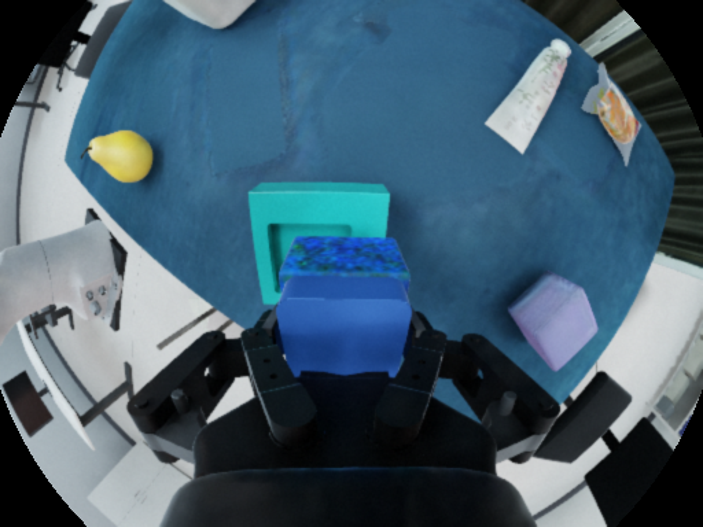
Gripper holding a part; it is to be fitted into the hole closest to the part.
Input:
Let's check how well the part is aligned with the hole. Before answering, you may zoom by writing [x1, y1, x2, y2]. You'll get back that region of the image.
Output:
[200, 140, 470, 410]
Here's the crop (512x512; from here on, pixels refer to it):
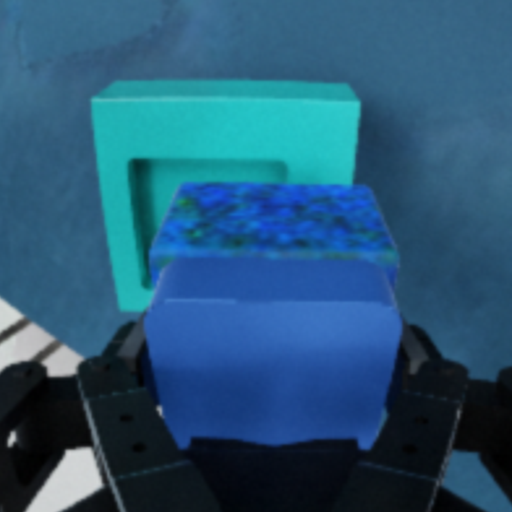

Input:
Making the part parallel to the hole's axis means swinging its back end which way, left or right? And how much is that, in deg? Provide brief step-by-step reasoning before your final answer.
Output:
Leading end at (273, 266)
50 mm back along its center line: (272, 365)
If it were straight, that would be at (275, 367)
The difference has a component of 2.7 px left
At about 3.69 px/mm, that's 2.7 / 3.69 = 0.7 mm
Its back end leans asin(0.7 / 50) = 1° that way, so its leading end points right
So: right, 1°

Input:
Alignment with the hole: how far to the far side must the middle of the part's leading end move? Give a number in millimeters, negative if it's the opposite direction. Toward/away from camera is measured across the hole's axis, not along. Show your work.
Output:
Leading end at (273, 266), hole at (207, 230)
Gap along the axis ≈ 35.9 mm
Pushed straight in, it lands at (272, 219)
Its miss has a component of 17.4 px to the near side
Scale that way ≈ 2.08 px/mm
Offset = 17.4 / 2.08 = 8.4 mm
So: +8.4

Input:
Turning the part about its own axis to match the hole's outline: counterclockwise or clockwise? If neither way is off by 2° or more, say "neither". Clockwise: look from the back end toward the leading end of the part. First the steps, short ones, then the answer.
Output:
Across its leading end, its midline runs from (182, 265) to (363, 268)
Matched to the hole, that would run from (182, 264) to (363, 268)
So it's rolled about 1° counterclockwise
So: neither

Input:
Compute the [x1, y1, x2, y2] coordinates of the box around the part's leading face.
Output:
[176, 181, 373, 336]

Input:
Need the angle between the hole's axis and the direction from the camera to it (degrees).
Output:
30°

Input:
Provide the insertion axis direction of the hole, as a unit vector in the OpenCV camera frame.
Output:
[-0.03, -0.49, 0.87]

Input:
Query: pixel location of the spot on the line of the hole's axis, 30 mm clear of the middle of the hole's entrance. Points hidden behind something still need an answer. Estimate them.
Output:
(199, 269)
